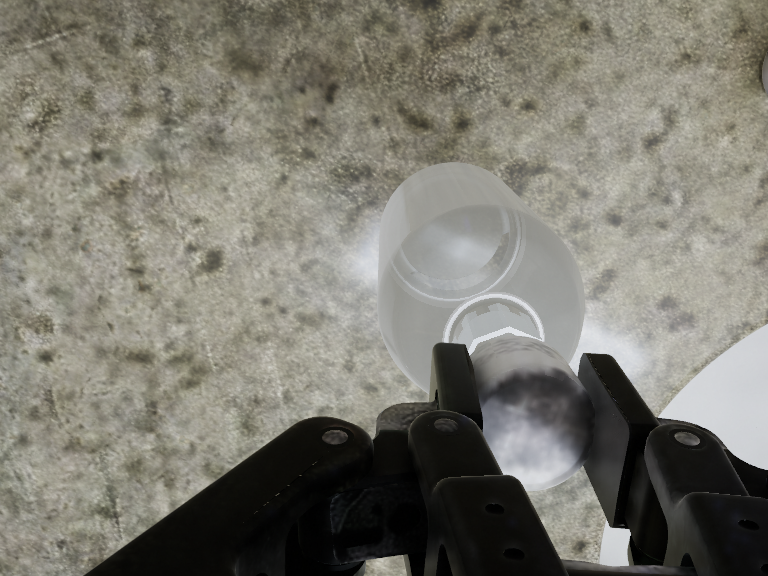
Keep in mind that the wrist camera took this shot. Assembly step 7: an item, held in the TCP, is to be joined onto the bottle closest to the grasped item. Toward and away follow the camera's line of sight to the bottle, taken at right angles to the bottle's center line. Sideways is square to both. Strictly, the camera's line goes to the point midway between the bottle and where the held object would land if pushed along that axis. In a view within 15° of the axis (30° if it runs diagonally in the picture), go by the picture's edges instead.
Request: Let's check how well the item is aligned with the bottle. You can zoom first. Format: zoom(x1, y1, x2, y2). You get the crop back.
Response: zoom(400, 270, 610, 480)
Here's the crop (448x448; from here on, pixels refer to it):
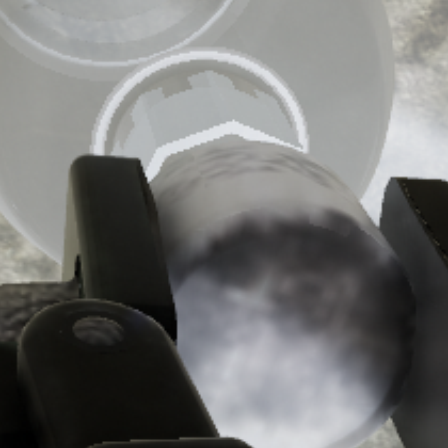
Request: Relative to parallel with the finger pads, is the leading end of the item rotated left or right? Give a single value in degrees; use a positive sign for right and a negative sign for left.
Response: 0.0
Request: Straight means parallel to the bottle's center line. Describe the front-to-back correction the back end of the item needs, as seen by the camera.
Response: Leaning away from the camera
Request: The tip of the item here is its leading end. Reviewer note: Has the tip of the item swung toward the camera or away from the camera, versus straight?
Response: The tip has swung 2.7° away from the camera.
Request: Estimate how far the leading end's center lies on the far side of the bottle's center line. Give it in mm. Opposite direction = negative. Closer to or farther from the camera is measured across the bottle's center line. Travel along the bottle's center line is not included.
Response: +2.8
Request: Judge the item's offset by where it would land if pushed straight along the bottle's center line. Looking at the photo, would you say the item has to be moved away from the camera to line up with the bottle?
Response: No
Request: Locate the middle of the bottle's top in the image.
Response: (225, 217)
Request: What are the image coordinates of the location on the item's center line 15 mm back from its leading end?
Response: (266, 318)
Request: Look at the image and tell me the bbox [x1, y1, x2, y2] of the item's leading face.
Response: [114, 140, 372, 384]
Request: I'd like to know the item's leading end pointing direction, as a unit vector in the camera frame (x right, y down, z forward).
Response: [0.01, -0.22, 0.97]
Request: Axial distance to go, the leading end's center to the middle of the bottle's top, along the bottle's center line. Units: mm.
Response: 7.4 mm
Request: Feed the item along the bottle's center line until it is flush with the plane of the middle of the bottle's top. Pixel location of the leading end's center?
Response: (233, 238)
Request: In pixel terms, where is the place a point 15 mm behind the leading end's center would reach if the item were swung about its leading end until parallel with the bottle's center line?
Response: (267, 325)
